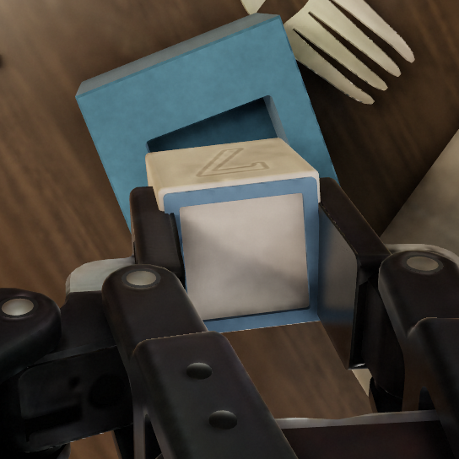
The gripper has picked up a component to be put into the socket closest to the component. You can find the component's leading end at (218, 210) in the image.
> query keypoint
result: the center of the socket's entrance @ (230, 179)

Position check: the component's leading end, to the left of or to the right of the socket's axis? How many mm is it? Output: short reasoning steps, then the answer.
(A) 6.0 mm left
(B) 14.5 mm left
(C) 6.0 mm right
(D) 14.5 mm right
Leading end at (218, 210), socket at (230, 179)
Gap along the axis ≈ 27.2 mm
Pushed straight in, it lands at (206, 183)
Its miss has a component of 24.0 px to the left
Scale that way ≈ 3.97 px/mm
Offset = 24.0 / 3.97 = 6.0 mm
Answer: A
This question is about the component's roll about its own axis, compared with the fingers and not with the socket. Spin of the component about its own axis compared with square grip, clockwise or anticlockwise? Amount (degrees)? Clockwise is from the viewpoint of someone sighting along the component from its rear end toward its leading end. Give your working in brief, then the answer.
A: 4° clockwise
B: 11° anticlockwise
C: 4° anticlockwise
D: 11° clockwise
Across its leading end, its midline runs from (151, 219) to (286, 201)
Square in the fingers, that would run from (151, 214) to (286, 206)
So it's rolled about 4° anticlockwise
Answer: C
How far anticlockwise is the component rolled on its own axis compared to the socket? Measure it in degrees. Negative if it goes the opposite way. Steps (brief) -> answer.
Across its leading end, its midline runs from (151, 219) to (286, 201)
Matched to the socket, that would run from (155, 235) to (282, 185)
So it's rolled about 15° clockwise
Answer: -15
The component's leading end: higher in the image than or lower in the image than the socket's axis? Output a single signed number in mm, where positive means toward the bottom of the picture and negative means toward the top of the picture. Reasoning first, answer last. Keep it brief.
Leading end at (218, 210), socket at (230, 179)
Gap along the axis ≈ 27.2 mm
Pushed straight in, it lands at (206, 183)
Its miss has a component of 4.3 px toward the bottom of the picture
Scale that way ≈ 3.88 px/mm
Offset = 4.3 / 3.88 = 1.1 mm
Answer: 1.1
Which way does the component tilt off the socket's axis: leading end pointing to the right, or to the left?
left
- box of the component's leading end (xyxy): [144, 135, 290, 283]
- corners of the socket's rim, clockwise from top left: (144, 142), (270, 92), (315, 216), (191, 262)
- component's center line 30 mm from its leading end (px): (247, 258)
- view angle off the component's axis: 20°
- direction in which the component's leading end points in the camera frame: [-0.06, -0.24, 0.97]
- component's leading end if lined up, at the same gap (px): (246, 205)
